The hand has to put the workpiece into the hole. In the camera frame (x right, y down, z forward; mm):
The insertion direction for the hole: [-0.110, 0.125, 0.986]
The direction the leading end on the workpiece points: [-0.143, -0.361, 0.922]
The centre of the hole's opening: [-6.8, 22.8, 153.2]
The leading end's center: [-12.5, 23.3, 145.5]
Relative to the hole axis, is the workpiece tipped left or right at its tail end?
Right
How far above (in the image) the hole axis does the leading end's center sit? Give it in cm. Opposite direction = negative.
-0.15
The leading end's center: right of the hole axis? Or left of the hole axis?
Left
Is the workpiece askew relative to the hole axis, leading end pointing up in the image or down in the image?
Up
